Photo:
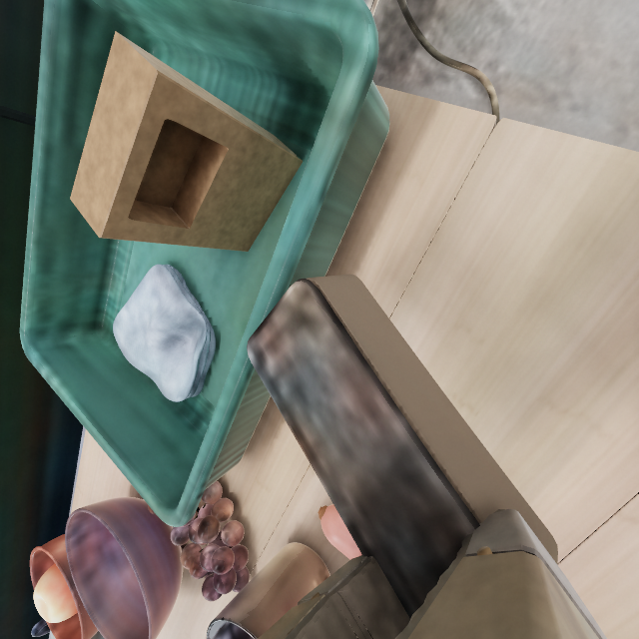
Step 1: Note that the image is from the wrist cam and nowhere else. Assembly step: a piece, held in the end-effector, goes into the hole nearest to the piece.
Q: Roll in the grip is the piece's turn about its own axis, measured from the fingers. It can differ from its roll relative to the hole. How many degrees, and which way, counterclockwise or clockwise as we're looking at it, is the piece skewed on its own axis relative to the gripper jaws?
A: 10 degrees counterclockwise
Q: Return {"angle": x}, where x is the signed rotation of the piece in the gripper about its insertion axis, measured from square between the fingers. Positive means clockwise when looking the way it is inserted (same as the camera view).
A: {"angle": -10}
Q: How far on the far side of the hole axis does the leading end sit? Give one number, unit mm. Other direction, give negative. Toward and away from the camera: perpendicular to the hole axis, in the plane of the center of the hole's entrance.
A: 0
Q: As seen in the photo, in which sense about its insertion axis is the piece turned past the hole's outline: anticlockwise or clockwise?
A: anticlockwise
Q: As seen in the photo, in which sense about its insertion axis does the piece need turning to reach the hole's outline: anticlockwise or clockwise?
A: clockwise
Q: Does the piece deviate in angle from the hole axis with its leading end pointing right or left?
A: Right
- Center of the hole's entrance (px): (179, 182)
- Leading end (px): (295, 306)
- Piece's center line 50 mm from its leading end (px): (361, 406)
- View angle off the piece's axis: 70°
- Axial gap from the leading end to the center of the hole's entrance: 92 mm
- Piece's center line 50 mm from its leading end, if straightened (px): (376, 394)
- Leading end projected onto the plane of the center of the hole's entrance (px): (180, 182)
